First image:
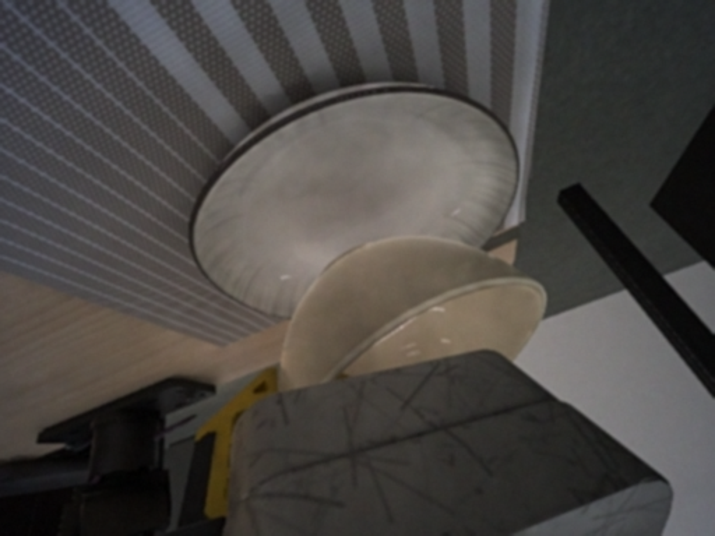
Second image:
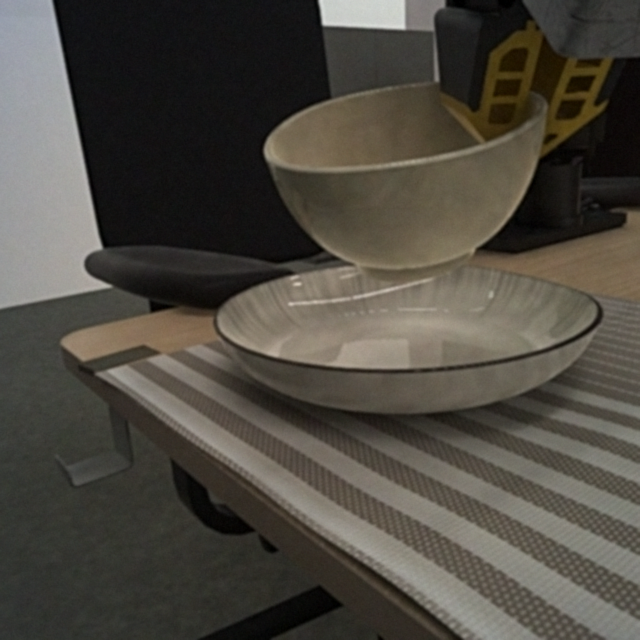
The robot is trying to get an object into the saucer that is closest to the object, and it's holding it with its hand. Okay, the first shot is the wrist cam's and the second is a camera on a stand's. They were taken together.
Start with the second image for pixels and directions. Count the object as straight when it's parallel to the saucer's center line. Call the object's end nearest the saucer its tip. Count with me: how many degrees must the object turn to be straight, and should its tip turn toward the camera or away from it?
16 degrees, toward the camera.

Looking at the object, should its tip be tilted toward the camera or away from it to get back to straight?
toward

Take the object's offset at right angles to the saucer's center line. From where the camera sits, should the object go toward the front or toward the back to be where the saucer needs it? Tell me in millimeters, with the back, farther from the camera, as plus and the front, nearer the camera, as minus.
-6.7 mm

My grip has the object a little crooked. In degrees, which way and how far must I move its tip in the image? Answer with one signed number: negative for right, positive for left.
6°

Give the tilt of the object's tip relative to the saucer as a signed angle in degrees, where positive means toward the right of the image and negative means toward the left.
+6°

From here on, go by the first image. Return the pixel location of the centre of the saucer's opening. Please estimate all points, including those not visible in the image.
(364, 243)

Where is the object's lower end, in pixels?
(359, 283)

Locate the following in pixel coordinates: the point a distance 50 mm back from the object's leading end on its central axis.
(409, 356)

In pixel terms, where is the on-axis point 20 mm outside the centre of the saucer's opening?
(374, 271)

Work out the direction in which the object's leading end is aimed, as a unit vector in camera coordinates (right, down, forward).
[-0.44, -0.62, 0.65]

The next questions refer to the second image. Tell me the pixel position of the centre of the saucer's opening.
(400, 305)

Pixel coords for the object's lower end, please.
(414, 255)

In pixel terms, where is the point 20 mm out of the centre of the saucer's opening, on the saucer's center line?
(399, 265)

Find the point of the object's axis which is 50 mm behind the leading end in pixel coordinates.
(401, 155)

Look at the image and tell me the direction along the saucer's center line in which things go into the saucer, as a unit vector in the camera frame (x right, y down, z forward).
[0.06, 0.96, 0.29]

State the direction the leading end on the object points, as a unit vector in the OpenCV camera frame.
[0.19, 0.83, 0.52]

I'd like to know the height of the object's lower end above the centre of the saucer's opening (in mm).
23.3 mm

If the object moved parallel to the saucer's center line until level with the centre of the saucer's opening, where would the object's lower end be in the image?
(414, 301)

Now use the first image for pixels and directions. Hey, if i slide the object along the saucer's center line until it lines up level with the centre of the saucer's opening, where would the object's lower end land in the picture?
(349, 250)
